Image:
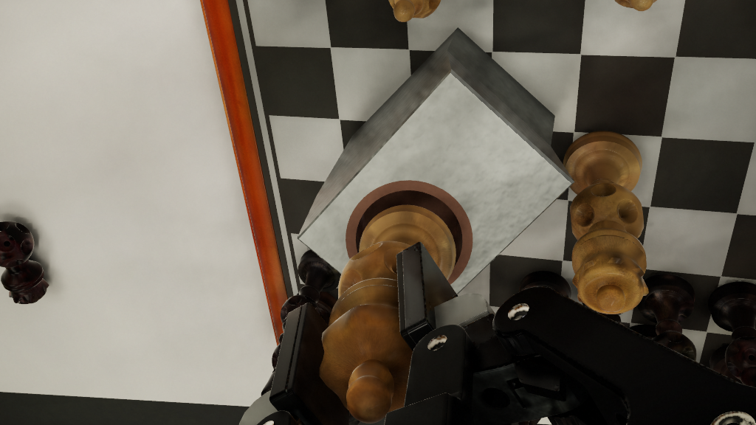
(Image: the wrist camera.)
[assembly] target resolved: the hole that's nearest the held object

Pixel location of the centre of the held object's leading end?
(407, 251)

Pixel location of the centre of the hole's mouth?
(408, 241)

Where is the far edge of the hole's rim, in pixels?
(405, 289)

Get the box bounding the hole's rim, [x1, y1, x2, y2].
[356, 190, 462, 289]

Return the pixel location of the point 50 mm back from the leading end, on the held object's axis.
(390, 292)

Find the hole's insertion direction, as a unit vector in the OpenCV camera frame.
[0.06, -0.33, 0.94]

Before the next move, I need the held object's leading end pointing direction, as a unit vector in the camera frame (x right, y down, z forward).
[0.15, -0.20, 0.97]

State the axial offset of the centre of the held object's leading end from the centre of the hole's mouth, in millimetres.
9.5 mm

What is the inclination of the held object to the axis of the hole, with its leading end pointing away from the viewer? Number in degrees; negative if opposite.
7.9

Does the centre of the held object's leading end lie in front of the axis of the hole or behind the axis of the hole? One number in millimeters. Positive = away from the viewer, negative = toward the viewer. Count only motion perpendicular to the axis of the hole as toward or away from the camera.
0.2
